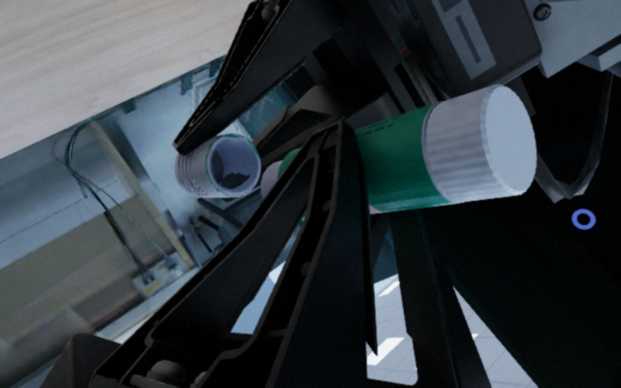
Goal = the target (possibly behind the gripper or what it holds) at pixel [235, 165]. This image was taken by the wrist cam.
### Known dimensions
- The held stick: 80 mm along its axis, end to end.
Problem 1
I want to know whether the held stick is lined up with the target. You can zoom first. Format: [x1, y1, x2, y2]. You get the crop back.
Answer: [160, 40, 500, 380]
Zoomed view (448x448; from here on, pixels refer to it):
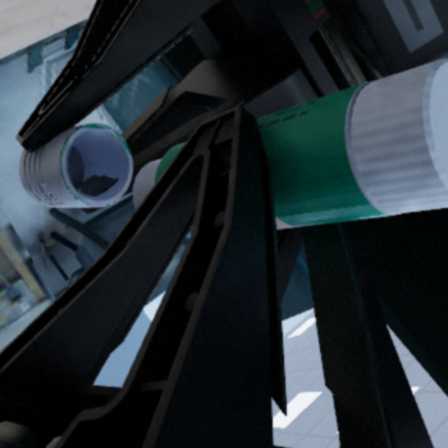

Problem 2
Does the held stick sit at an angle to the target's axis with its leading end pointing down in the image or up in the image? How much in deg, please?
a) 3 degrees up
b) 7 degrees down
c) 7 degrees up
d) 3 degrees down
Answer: b

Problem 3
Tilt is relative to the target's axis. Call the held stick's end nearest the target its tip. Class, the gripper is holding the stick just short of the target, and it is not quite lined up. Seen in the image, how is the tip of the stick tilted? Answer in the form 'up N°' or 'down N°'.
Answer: down 7°

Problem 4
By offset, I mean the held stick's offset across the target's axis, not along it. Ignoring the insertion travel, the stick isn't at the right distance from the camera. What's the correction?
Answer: Bring it closer to the camera.

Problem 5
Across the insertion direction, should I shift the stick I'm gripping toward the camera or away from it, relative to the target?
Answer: I should shift it toward the camera.
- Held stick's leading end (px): [164, 197]
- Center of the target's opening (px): [99, 165]
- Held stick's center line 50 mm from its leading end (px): [314, 163]
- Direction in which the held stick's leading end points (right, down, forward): [-0.64, 0.13, 0.76]
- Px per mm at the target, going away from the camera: 3.0
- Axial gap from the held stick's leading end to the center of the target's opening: 25.7 mm
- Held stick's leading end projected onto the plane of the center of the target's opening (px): [111, 198]
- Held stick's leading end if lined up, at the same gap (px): [150, 159]
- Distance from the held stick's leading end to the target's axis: 10.6 mm
